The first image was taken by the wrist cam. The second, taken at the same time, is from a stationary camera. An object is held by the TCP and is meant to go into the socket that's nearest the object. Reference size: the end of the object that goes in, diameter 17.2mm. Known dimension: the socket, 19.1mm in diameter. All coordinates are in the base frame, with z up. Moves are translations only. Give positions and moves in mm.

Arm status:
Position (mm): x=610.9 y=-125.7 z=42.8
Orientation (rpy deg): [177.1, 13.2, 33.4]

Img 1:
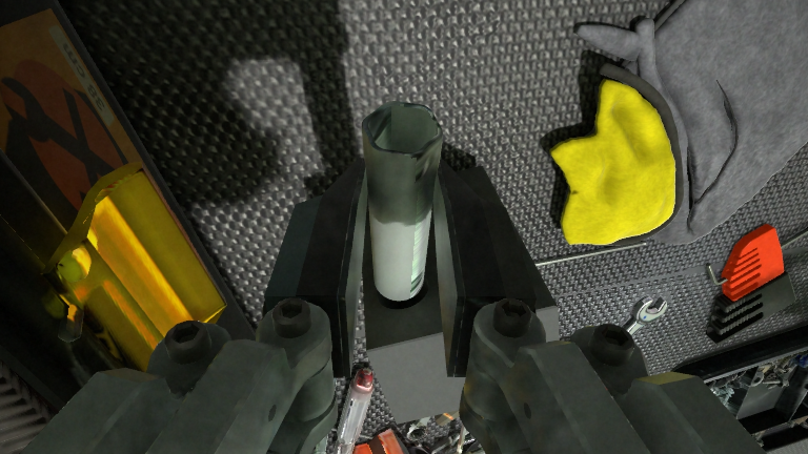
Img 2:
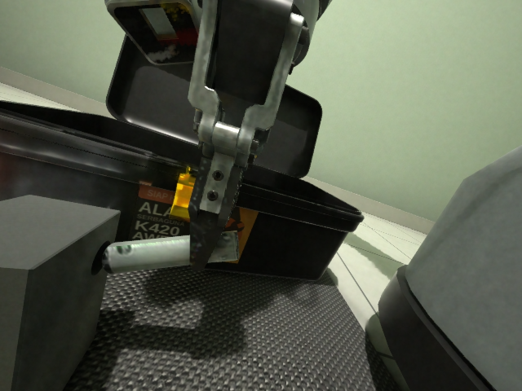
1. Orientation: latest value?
[177.1, 13.2, 33.4]
